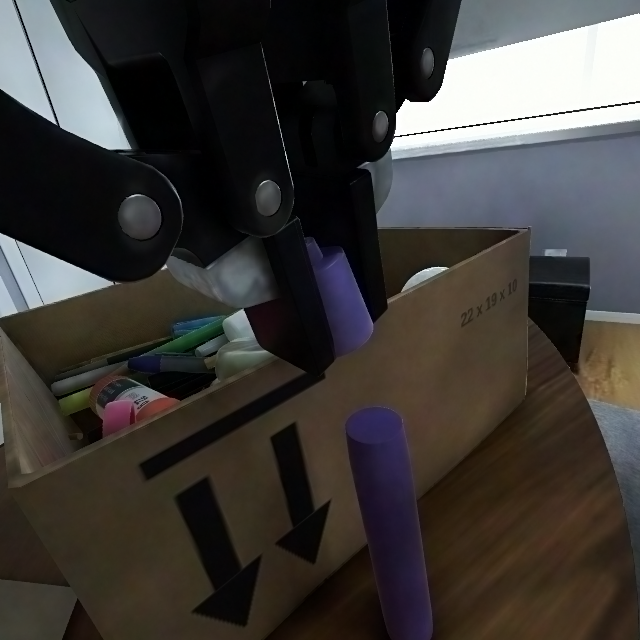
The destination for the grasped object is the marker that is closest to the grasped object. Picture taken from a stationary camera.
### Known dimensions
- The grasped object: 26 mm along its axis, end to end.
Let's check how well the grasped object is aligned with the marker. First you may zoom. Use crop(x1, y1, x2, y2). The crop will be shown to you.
crop(210, 210, 490, 490)
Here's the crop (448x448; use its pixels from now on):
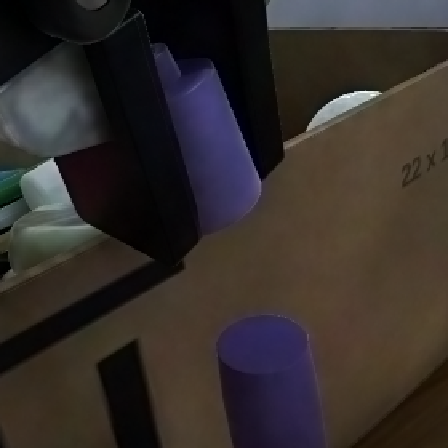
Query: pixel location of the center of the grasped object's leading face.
[214, 206]
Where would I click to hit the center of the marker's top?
[261, 341]
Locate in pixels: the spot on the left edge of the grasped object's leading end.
[167, 225]
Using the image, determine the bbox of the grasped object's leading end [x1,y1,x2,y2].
[167, 174, 263, 240]
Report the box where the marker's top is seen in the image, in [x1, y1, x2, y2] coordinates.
[215, 314, 308, 373]
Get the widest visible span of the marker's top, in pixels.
94 px
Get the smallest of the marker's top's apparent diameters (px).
59 px
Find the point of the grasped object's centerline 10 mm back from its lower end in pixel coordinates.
[186, 152]
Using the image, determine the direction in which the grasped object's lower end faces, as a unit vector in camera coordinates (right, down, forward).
[0.43, 0.80, 0.42]
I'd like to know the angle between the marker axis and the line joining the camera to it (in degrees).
52°
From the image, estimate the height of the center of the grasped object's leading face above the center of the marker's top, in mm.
26.3 mm
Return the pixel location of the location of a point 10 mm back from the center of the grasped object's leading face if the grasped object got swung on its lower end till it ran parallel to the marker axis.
[203, 145]
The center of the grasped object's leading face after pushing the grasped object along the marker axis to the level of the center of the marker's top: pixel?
[238, 345]
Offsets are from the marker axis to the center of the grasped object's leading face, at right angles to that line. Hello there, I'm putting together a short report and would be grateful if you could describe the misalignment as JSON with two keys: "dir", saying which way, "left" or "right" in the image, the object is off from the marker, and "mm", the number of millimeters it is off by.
{"dir": "left", "mm": 3.9}
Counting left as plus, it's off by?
3.9 mm
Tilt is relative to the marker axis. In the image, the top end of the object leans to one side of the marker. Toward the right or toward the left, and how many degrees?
Toward the left, 15°
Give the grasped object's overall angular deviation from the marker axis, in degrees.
16°
